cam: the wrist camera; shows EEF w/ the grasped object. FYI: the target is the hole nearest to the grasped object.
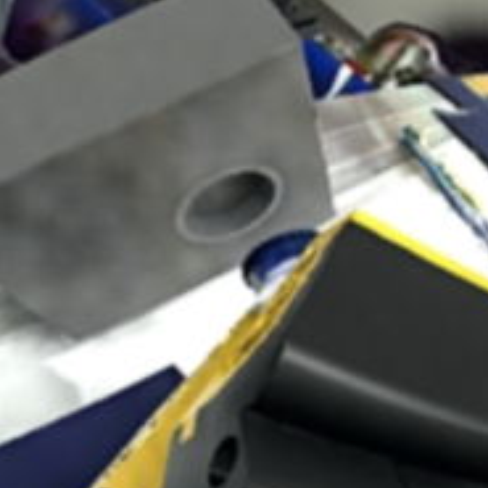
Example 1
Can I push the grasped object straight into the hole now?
No. Tilt the grasped object's back end 7° to the right and 7° further from the camera, pivoting on its leading end. Shift the grasped object 5.7 mm to the left and 1.4 mm nearer to the camera. Then slide it straight in.
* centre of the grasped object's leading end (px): [288, 261]
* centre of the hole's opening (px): [230, 206]
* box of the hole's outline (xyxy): [184, 171, 275, 237]
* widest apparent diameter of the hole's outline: 99 px
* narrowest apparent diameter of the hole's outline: 54 px
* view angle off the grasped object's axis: 57°
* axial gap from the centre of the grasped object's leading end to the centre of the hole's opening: 19.3 mm
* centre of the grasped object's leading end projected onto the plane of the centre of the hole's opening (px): [253, 198]
